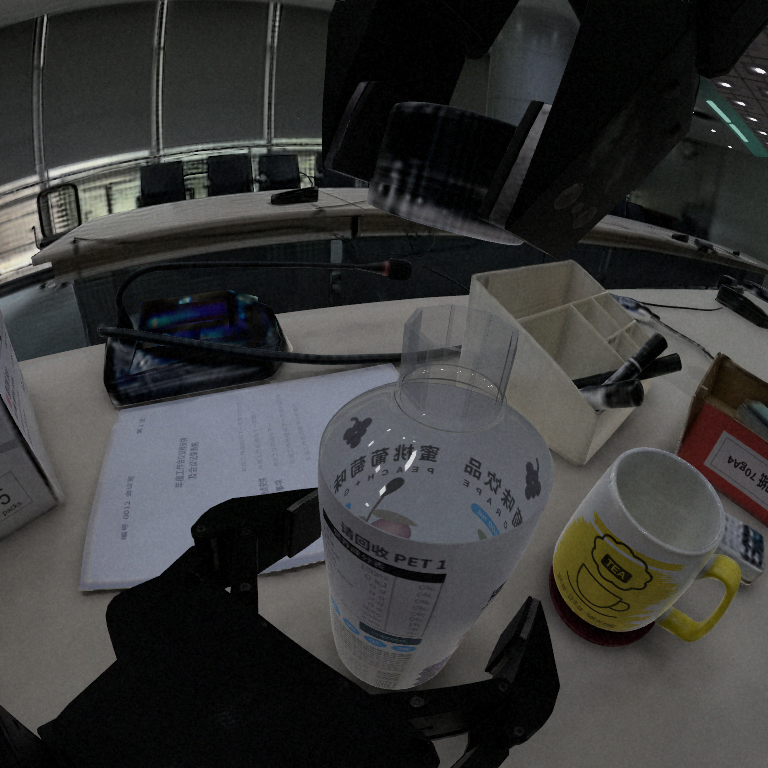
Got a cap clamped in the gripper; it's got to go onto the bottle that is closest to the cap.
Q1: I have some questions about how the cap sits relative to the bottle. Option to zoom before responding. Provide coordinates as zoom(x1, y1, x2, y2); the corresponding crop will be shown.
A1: zoom(260, 50, 590, 380)
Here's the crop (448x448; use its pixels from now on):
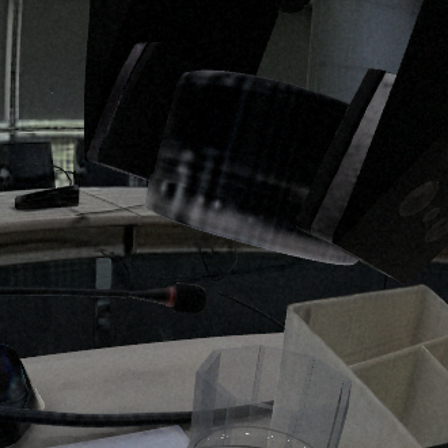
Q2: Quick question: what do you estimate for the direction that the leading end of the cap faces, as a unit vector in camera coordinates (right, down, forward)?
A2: [-0.21, 0.81, 0.55]
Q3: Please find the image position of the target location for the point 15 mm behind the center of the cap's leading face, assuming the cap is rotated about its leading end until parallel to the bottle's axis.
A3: (262,128)
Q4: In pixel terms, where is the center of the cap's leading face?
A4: (252,228)
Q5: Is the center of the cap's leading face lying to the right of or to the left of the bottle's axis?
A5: Left
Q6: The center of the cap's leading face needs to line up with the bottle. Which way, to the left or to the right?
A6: Right
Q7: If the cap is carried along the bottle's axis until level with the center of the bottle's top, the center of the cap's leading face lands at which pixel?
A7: (235,372)
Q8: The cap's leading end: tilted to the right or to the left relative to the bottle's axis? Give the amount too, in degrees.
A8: 8° left
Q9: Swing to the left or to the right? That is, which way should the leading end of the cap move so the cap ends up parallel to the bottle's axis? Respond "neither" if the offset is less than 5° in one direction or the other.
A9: Right
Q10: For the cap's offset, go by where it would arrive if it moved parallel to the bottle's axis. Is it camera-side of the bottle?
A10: Yes.
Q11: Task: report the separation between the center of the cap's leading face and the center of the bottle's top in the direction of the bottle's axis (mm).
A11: 23
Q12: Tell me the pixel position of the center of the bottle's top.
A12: (276,375)
